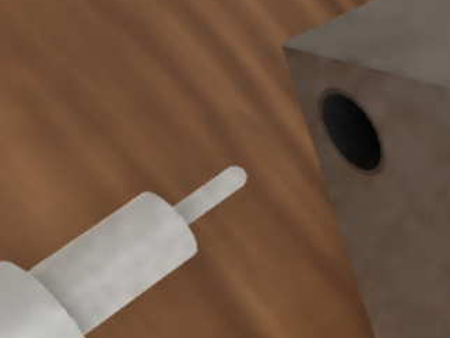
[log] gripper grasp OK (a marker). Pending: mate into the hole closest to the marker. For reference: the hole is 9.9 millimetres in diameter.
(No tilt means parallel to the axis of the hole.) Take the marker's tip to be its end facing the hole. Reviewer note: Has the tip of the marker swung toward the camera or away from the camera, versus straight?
The tip has swung 3° toward the camera.
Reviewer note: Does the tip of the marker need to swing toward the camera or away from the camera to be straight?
The tip needs to swing 3° away from the camera.
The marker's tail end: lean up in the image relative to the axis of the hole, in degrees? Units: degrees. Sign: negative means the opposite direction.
-7
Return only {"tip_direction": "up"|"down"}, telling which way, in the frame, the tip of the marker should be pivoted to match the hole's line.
{"tip_direction": "down"}
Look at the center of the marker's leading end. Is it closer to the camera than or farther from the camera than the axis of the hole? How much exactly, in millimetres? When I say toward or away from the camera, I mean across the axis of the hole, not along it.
3.2 mm farther
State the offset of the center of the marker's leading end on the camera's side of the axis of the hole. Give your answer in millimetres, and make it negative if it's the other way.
-3.2
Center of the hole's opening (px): [351, 132]
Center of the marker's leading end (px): [243, 171]
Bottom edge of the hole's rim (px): [373, 169]
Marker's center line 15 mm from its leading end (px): [130, 250]
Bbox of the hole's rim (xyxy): [322, 93, 381, 170]
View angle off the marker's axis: 68 degrees
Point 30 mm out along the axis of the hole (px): [117, 259]
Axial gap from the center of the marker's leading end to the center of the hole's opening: 12.2 mm
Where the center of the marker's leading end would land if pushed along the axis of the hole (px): [331, 124]
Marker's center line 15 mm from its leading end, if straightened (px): [122, 235]
